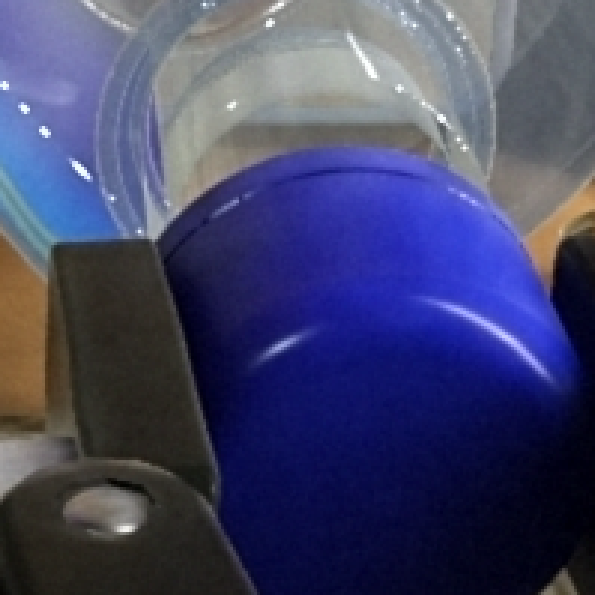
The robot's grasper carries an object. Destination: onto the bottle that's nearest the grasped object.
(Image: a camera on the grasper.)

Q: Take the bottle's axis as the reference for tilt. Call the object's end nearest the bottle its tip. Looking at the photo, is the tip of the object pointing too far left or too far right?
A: It's pointing too far left.
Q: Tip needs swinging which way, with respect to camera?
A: Away from the camera.
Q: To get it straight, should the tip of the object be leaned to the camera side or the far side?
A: Lean it 6° to the far side.
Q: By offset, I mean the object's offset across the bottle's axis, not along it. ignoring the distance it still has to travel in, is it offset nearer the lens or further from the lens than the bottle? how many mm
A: further from the lens, 5.9 mm
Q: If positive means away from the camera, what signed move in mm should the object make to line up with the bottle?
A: -5.9 mm
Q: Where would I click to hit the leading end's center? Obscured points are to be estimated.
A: (329, 333)
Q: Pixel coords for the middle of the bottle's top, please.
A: (320, 235)
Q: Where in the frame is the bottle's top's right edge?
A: (491, 192)
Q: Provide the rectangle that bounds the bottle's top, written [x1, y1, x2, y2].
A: [148, 72, 495, 390]
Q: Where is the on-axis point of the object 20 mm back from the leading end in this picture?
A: (379, 484)
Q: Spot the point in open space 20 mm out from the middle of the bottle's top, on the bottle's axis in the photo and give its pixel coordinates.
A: (350, 349)
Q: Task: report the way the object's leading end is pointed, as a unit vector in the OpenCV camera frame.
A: [-0.03, -0.46, 0.89]
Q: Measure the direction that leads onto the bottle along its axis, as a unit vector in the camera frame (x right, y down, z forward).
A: [0.04, -0.38, 0.92]
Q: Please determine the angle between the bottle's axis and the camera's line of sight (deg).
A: 23 degrees
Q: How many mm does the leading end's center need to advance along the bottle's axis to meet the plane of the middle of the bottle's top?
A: 4.1 mm
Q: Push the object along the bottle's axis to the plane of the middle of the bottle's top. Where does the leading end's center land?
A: (323, 311)
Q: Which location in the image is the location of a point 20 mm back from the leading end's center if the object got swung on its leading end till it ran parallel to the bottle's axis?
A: (361, 459)
